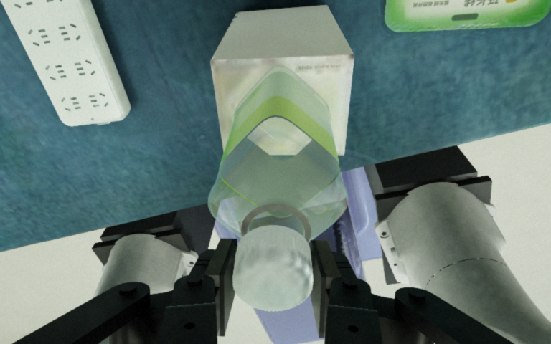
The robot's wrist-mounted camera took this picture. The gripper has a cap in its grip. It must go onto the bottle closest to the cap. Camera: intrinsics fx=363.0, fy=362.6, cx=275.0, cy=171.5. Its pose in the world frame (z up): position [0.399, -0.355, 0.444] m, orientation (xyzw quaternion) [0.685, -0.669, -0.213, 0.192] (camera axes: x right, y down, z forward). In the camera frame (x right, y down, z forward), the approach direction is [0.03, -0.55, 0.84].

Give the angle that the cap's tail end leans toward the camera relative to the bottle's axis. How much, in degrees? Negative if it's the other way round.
3

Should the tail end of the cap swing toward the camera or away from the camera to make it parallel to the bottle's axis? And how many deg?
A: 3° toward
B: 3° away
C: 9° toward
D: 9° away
B

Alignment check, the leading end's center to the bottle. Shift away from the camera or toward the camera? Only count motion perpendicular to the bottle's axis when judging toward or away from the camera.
toward

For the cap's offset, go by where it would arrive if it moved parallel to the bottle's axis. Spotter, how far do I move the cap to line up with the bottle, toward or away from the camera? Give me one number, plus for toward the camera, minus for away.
+1.8 mm

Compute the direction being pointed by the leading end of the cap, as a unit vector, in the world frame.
[-0.05, 0.02, -1.00]

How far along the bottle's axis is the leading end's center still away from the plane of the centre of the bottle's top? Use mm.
11.3 mm

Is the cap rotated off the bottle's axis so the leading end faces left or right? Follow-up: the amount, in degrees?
1° left

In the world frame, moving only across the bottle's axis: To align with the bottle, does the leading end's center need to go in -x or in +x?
+x

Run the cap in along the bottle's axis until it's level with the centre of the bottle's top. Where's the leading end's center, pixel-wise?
x=274, y=235

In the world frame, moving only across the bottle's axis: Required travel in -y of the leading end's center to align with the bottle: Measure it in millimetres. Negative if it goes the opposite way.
0.7

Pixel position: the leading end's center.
x=273, y=254

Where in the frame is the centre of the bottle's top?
x=275, y=232
